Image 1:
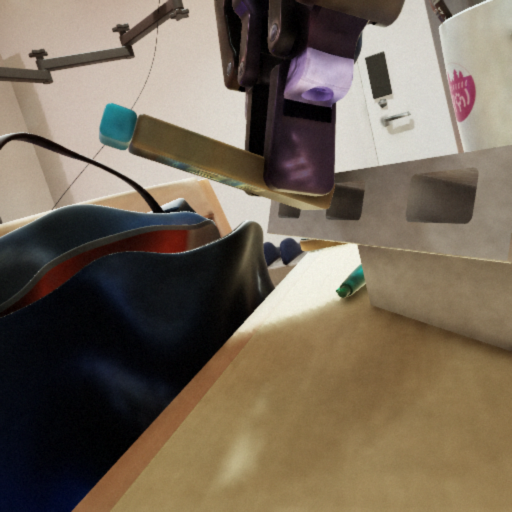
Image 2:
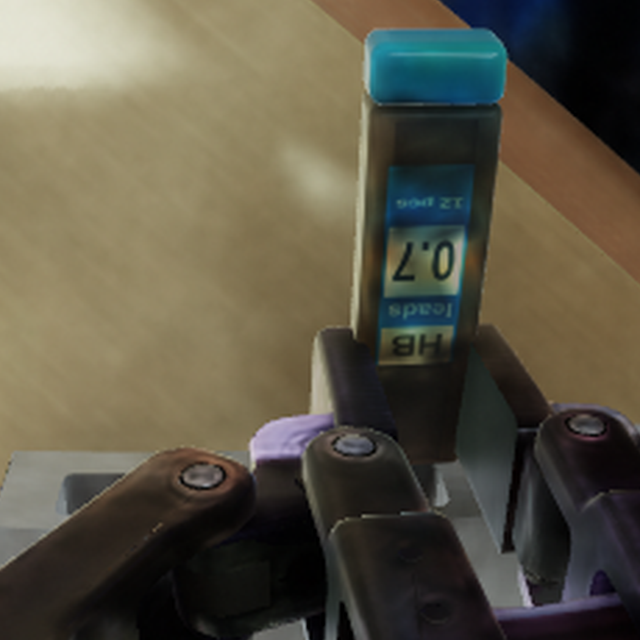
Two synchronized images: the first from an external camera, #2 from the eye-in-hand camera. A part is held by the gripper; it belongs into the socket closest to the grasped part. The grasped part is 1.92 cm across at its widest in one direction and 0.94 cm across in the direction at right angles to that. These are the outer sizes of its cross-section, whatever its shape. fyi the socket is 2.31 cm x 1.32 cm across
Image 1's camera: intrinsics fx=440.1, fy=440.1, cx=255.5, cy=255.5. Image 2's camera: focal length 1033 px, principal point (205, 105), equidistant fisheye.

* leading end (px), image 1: (320, 197)
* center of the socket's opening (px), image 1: (344, 201)
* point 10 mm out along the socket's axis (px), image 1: (318, 196)
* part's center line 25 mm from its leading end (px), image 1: (255, 175)
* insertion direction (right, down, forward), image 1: [0.93, 0.10, 0.36]
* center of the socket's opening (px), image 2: (379, 488)
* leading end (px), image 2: (400, 451)
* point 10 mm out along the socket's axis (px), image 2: (381, 440)
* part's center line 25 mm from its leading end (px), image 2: (412, 333)
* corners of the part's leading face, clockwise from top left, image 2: (341, 436), (449, 431), (459, 466), (347, 472)
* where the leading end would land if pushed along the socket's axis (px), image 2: (398, 487)
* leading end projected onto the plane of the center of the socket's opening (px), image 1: (339, 200)

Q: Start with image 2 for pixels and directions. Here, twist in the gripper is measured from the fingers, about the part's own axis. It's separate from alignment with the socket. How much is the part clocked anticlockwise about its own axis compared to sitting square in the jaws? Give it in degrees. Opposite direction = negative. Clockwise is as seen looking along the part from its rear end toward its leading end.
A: -1

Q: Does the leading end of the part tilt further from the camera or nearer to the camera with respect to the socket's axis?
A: further

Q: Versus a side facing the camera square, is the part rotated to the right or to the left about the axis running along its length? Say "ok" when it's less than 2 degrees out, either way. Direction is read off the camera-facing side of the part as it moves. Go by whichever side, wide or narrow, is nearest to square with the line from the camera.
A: right

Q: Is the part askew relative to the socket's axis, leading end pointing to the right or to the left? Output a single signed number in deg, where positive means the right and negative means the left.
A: -3

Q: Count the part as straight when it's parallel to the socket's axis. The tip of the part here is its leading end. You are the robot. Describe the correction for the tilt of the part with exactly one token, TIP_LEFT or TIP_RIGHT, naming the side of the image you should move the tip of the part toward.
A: TIP_RIGHT
